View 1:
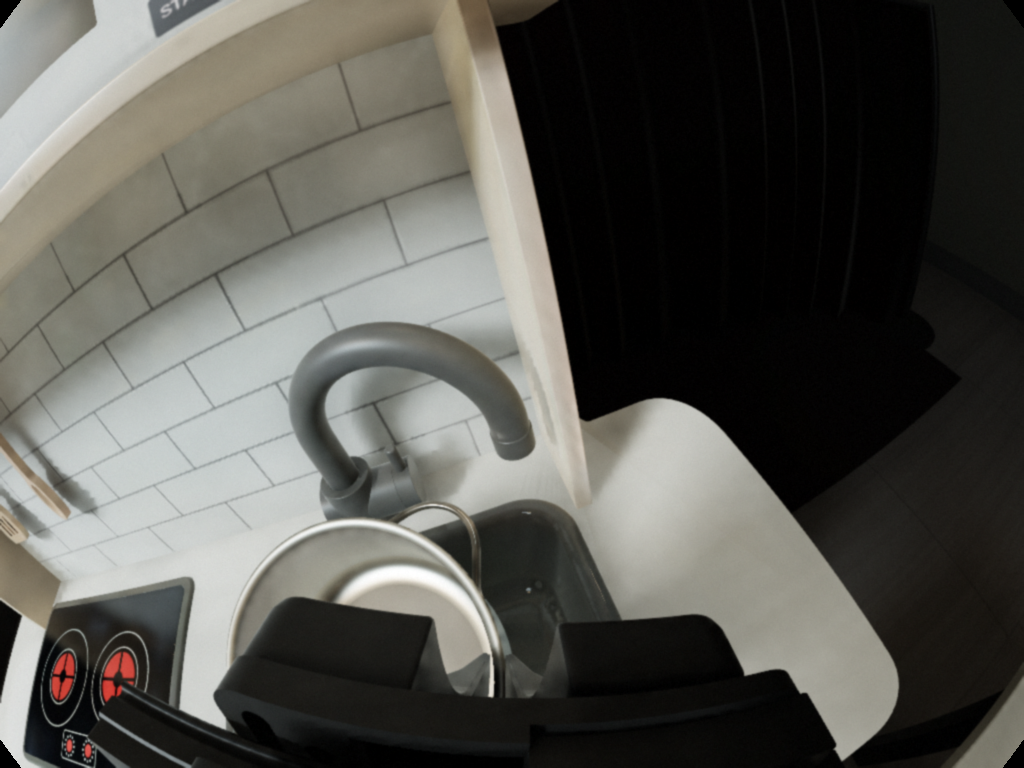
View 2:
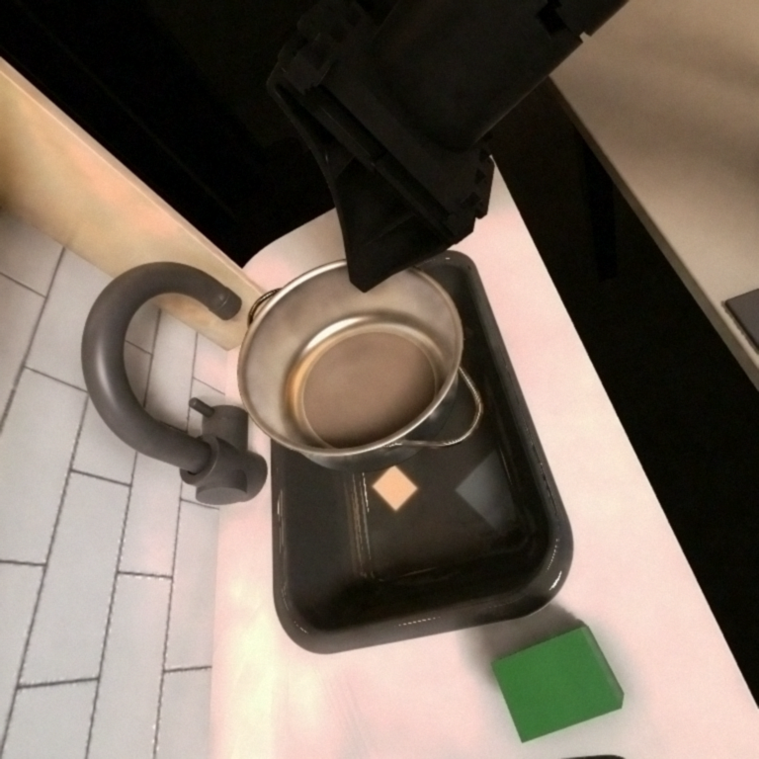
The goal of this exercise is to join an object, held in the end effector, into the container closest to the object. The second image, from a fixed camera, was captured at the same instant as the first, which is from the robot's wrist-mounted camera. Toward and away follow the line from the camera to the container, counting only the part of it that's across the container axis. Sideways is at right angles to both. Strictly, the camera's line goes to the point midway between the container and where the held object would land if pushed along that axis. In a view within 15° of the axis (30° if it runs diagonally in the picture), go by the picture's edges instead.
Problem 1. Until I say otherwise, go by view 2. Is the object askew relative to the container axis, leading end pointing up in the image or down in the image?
down
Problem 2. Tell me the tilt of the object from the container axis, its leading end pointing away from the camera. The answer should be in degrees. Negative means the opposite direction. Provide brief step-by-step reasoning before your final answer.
Leading end at (367, 388)
50 mm back along its center line: (346, 345)
If it were straight, that would be at (323, 351)
The difference has a component of 11.9 px closer to the camera
At about 1.34 px/mm, that's 11.9 / 1.34 = 8.9 mm
Its tail end leans asin(8.9 / 50) = 10° that way, so its leading end points farther from the camera
So: 10
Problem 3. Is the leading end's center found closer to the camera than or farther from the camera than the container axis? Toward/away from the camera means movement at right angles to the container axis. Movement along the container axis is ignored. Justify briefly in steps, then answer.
View 2: leading end at (367, 388), container at (381, 422)
View 1: leading end at (398, 669), container at (390, 678)
Let g be the gap along the axis, d the offset away from view 2's camera, and s the offset downward in view 2
s ≈ -11.2 mm
In view 2 it looks 19.9 mm out along the axis: 0.56 g + 0.83 d + 0.03 s = 19.9
In view 1 it looks -1.3 mm out along the axis: 0.5 g - 0.25 d + 0.83 s = -1.3
Solving: g = 21.1 mm, d = 10.2 mm
So: farther
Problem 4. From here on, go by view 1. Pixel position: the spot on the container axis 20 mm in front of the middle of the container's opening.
(371, 669)
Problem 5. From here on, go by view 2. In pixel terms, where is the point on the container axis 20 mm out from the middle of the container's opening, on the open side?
(367, 411)
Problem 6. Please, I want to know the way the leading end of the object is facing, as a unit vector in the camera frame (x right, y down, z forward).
[0.21, 0.47, 0.86]
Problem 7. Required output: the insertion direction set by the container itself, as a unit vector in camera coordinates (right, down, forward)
[0.45, 0.42, 0.79]
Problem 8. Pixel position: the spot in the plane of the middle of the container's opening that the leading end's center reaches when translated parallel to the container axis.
(382, 401)
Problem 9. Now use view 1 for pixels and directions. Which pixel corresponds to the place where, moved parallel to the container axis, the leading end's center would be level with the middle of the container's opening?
(416, 678)
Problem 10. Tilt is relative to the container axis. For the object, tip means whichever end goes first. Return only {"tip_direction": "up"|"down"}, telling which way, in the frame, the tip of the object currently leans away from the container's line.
{"tip_direction": "up"}
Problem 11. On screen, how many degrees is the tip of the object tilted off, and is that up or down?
13°, up
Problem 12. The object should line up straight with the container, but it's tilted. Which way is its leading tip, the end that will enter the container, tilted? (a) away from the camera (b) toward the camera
a
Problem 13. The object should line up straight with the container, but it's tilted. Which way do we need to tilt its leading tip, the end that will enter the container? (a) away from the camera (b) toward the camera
b
